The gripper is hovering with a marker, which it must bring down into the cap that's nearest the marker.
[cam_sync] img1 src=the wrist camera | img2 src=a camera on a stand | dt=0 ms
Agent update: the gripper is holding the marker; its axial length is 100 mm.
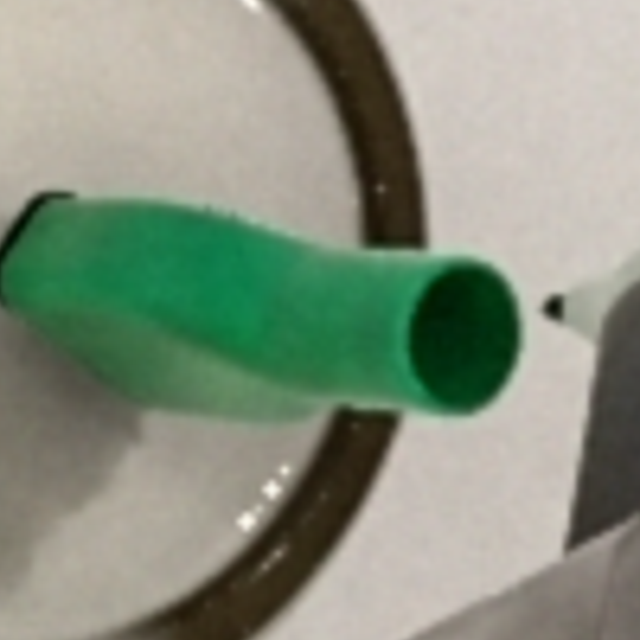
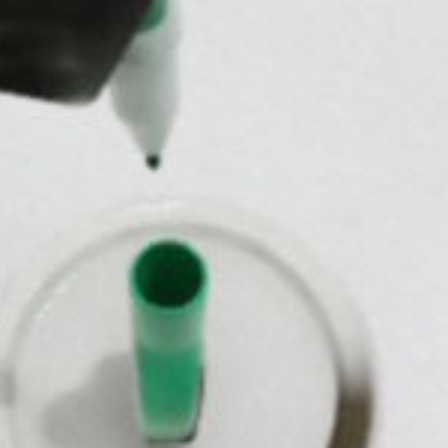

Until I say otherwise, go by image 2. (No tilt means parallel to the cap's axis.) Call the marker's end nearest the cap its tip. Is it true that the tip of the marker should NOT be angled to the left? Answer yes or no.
no

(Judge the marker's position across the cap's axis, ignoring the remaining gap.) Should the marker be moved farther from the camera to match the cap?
No

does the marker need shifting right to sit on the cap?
yes

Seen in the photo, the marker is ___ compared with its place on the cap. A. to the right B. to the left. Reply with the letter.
B

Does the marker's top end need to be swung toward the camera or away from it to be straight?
The top end needs to be swung toward the camera.
